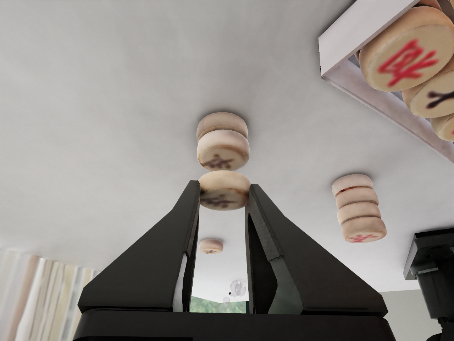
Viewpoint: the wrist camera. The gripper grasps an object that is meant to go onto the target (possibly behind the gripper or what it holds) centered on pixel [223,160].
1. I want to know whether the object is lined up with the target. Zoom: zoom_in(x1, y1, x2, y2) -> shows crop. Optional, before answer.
zoom_in(170, 140, 270, 240)
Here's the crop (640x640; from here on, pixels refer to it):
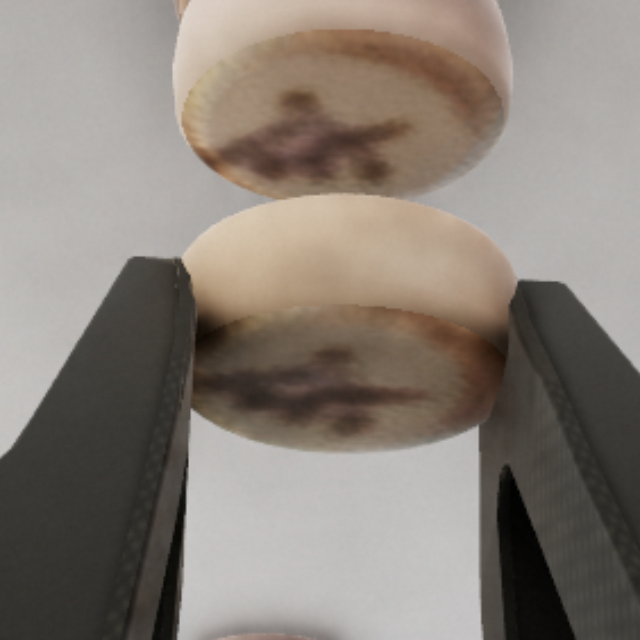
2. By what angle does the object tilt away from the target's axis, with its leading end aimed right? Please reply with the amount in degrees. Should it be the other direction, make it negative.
1.1
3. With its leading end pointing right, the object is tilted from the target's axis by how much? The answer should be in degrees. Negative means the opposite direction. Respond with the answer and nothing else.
1.1
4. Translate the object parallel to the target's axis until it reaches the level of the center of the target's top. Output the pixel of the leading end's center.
x=345, y=157
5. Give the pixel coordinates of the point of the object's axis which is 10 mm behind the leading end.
x=344, y=391
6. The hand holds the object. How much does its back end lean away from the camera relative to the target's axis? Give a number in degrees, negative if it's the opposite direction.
-0.1
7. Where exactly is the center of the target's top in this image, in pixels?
x=343, y=131
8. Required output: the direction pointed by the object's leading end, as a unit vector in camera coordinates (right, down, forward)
[0.01, -0.85, 0.52]
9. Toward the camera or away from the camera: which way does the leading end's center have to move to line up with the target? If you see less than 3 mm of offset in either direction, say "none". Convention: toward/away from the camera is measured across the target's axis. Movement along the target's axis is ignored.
Toward
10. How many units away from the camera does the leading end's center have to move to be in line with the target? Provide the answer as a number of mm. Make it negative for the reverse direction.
-3.8
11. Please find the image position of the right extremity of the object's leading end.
x=516, y=274
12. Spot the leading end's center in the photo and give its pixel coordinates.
x=346, y=272
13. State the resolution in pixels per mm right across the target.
12.8
